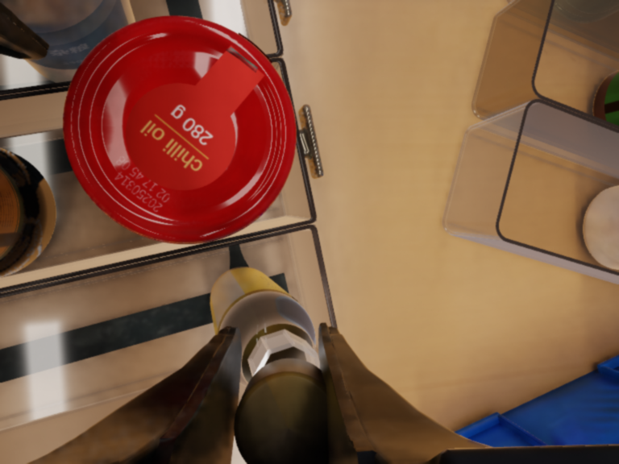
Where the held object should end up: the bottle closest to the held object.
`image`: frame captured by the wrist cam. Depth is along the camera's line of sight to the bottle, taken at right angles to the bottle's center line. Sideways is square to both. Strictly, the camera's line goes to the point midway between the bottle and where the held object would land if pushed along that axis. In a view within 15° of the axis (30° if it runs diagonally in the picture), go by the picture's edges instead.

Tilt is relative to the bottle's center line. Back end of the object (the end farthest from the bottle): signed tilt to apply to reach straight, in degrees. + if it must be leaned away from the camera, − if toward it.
11°

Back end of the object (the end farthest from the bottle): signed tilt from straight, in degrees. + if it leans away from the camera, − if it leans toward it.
-11°

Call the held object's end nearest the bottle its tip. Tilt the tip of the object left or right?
Left

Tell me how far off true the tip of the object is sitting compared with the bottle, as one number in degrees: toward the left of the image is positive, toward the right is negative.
-8°

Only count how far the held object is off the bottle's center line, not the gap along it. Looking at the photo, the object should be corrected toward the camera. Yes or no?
Yes

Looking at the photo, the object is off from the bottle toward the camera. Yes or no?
No

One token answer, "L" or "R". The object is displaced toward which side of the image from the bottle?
L
